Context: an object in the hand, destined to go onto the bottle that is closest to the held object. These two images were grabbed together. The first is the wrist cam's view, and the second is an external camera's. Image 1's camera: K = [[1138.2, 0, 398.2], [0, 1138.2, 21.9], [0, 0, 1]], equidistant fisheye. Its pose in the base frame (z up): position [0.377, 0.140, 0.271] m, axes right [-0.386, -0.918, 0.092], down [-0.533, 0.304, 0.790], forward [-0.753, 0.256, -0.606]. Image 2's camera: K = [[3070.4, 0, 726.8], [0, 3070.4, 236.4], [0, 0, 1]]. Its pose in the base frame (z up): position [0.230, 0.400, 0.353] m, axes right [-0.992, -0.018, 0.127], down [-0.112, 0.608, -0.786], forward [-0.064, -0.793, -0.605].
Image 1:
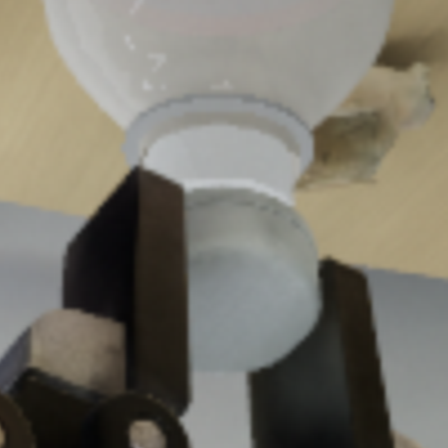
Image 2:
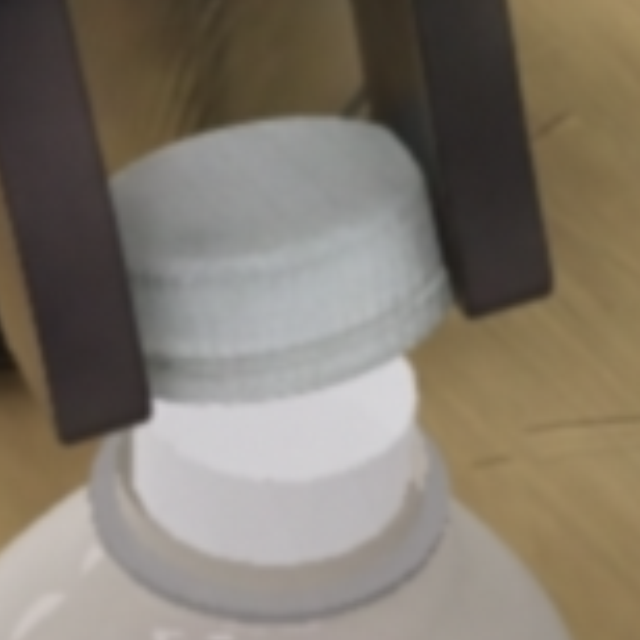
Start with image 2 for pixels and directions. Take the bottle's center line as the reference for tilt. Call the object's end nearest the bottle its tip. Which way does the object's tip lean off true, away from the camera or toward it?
Toward

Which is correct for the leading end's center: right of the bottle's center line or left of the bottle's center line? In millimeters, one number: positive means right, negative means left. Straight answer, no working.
-0.1

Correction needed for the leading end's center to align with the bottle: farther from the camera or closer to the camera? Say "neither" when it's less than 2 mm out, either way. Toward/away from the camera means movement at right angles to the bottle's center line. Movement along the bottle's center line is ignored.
neither

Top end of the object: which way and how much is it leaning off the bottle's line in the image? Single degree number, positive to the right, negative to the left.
-14°

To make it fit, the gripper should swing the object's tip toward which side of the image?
Left
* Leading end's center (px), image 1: (219, 257)
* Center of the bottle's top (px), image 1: (218, 215)
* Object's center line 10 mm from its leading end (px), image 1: (223, 308)
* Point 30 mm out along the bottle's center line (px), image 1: (223, 409)
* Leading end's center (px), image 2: (278, 317)
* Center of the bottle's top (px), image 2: (276, 385)
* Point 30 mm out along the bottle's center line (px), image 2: (292, 76)
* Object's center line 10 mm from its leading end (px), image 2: (253, 202)
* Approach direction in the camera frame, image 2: [-0.13, 0.79, 0.61]
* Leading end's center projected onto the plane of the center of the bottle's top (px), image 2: (275, 384)
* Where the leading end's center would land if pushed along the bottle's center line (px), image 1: (218, 215)
